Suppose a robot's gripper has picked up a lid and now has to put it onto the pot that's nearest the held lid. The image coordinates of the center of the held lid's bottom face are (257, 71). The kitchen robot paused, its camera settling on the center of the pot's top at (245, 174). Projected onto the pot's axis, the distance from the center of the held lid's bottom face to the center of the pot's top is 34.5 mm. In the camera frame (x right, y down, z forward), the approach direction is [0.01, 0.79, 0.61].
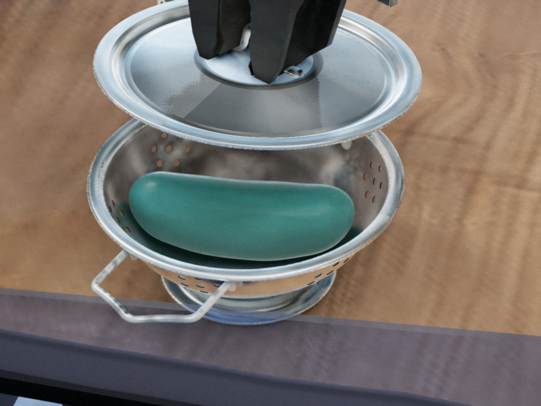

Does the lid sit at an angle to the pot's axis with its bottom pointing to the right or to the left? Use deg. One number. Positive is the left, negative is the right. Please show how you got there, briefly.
Bottom at (257, 71)
10 mm back along its center line: (259, 42)
If it were straight, that would be at (257, 43)
The difference has a component of 2.3 px to the right
At about 3.29 px/mm, that's 2.3 / 3.29 = 0.7 mm
Its top leans asin(0.7 / 10) = 4° that way, so its bottom points to the left
Answer: 4
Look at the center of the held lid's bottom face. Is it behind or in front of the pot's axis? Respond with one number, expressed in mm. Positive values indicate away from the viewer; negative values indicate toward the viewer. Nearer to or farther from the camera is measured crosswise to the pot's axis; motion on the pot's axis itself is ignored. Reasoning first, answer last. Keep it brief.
Bottom at (257, 71), pot at (245, 174)
Gap along the axis ≈ 34.5 mm
Pushed straight on, it lands at (259, 161)
Its miss has a component of 12.1 px away from the viewer
Scale that way ≈ 1.86 px/mm
Offset = 12.1 / 1.86 = 6.5 mm
Answer: 6.5
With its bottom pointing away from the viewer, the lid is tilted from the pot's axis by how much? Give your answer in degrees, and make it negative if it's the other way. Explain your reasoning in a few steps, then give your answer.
Bottom at (257, 71)
10 mm back along its center line: (259, 42)
If it were straight, that would be at (257, 43)
The difference has a component of 1.6 px away from the viewer
At about 1.75 px/mm, that's 1.6 / 1.75 = 0.9 mm
Its top leans asin(0.9 / 10) = 5° that way, so its bottom points toward the viewer
Answer: -5
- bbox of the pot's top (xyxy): [86, 86, 404, 277]
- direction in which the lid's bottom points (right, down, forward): [-0.05, 0.84, 0.53]
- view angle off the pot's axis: 53°
